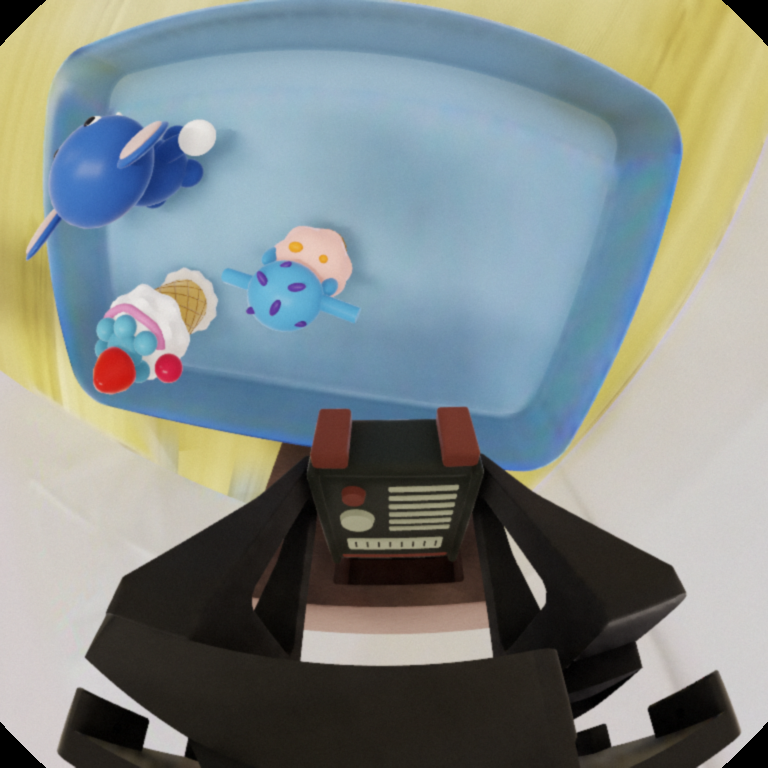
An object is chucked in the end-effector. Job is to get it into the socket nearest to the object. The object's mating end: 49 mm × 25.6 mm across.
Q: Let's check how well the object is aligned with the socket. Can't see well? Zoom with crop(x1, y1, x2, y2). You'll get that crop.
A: crop(240, 360, 520, 640)
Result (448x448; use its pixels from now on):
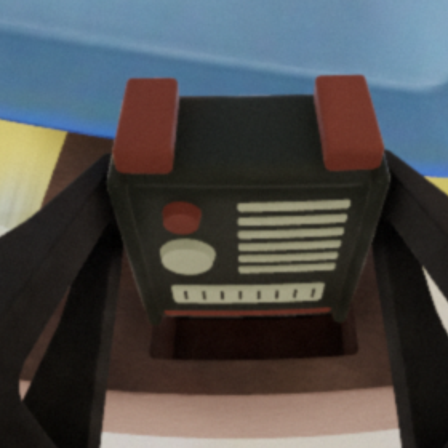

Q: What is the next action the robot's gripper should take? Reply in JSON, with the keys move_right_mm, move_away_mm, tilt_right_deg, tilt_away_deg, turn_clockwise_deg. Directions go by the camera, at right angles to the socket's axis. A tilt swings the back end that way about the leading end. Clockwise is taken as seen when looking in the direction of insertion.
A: {"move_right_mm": 1.0, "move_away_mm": -5.8, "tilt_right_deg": -3, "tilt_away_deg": 4, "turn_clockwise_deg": 1}

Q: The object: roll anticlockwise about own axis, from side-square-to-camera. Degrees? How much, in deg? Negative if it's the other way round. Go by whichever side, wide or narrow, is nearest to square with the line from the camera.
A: +1

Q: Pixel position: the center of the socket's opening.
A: [253, 311]

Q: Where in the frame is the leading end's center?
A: [246, 286]

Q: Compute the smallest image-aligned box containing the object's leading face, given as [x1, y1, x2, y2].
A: [150, 243, 344, 327]

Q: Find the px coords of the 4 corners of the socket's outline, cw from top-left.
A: [160, 268], [347, 263], [359, 354], [148, 358]

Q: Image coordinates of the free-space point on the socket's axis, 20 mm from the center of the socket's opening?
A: [249, 270]

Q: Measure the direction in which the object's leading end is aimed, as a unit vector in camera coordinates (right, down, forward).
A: [0.02, 0.80, 0.59]

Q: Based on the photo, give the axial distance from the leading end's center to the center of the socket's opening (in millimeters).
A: 4 mm

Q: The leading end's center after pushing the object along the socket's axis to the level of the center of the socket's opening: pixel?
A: [247, 293]

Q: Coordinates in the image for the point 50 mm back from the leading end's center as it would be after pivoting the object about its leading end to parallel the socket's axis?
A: [232, 150]
